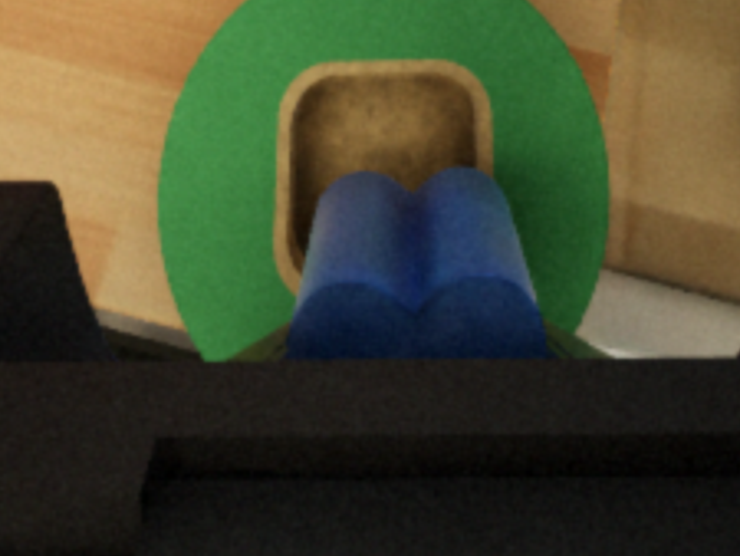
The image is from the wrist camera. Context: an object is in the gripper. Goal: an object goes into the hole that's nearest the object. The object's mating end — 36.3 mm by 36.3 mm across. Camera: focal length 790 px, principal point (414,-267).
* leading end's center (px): (413,272)
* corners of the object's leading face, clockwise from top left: (314,171), (507,164), (516,378), (316,386)
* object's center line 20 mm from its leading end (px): (415,337)
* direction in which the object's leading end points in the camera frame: [-0.01, 0.16, 0.99]
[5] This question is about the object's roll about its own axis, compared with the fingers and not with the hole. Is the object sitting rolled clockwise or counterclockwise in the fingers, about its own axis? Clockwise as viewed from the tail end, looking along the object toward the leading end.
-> counterclockwise
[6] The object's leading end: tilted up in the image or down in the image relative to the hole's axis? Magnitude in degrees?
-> up, 10°
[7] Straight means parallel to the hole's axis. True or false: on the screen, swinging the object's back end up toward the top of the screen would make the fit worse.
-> False
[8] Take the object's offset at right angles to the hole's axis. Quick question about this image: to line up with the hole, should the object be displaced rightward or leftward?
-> It should be displaced leftward.
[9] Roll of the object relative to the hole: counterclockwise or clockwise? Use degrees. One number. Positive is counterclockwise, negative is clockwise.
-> 1
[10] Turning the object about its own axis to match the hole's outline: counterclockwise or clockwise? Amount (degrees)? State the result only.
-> clockwise, 1°
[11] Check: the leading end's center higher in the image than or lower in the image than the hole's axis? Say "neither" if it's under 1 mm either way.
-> lower
